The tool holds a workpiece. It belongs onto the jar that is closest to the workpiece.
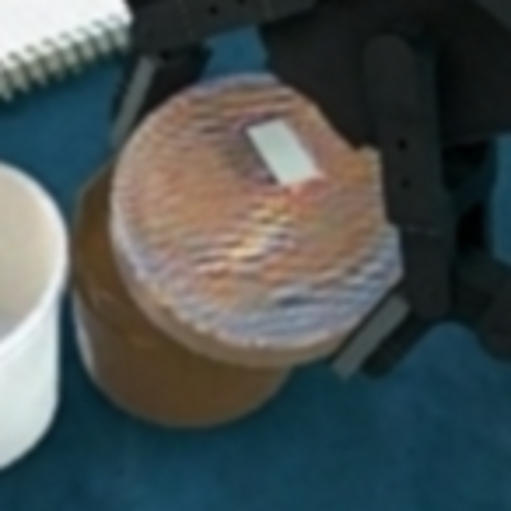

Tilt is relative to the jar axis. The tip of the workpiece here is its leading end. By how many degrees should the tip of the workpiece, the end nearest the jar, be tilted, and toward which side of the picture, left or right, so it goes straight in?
3° to the right
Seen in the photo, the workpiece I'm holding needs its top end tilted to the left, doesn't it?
Yes
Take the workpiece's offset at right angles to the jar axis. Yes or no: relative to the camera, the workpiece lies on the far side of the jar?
No
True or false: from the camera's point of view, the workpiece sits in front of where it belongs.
True
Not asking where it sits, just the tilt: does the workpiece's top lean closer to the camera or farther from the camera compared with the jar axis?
Closer
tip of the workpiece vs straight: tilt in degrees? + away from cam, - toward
+12°
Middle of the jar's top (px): x=196, y=222
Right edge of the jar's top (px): x=319, y=233
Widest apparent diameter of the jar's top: 245 px
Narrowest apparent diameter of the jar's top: 193 px
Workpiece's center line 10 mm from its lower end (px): x=265, y=207
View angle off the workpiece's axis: 27 degrees
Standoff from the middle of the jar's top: 18.9 mm
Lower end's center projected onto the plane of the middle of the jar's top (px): x=255, y=261
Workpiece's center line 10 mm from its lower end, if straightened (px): x=263, y=200
